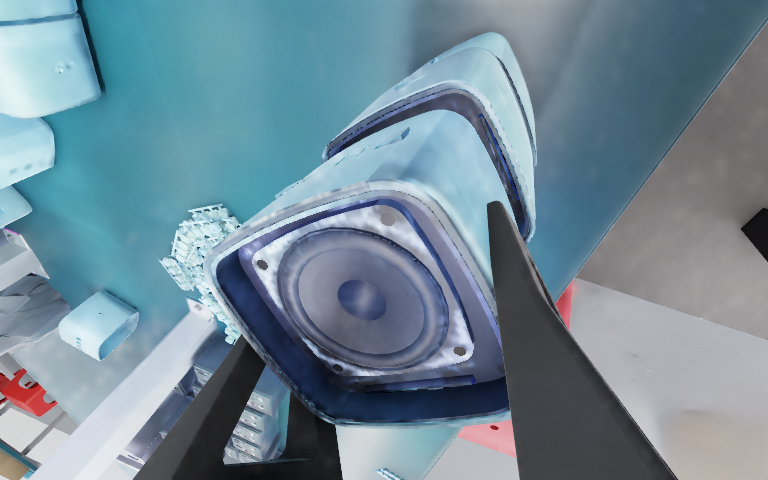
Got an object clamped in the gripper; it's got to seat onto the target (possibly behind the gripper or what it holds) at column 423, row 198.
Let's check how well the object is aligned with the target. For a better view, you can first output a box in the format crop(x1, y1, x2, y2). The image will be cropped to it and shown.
crop(180, 0, 640, 460)
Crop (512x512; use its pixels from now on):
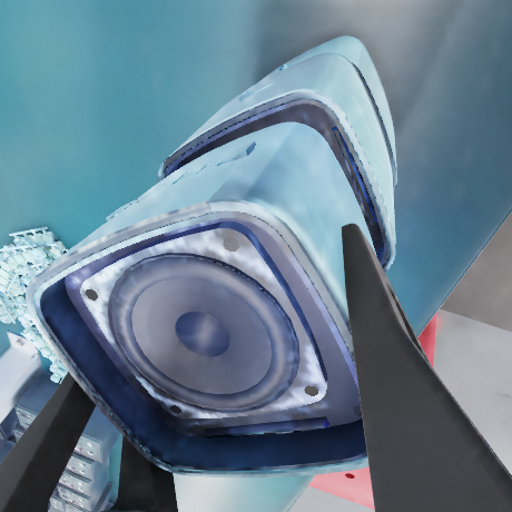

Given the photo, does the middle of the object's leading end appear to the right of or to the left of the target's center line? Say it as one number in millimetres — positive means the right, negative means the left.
-0.6

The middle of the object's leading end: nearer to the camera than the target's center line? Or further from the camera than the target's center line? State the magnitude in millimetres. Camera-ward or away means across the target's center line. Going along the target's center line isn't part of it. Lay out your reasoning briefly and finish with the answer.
Leading end at (258, 245), target at (271, 220)
Gap along the axis ≈ 5.6 mm
Pushed straight on, it lands at (262, 237)
Its miss has a component of 18.9 px further from the camera
Scale that way ≈ 2.3 px/mm
Offset = 18.9 / 2.3 = 8.2 mm
Answer: further, 8.2 mm

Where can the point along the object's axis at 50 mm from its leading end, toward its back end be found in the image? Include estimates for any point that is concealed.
(215, 335)

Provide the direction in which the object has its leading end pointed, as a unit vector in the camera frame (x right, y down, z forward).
[0.29, -0.50, 0.81]
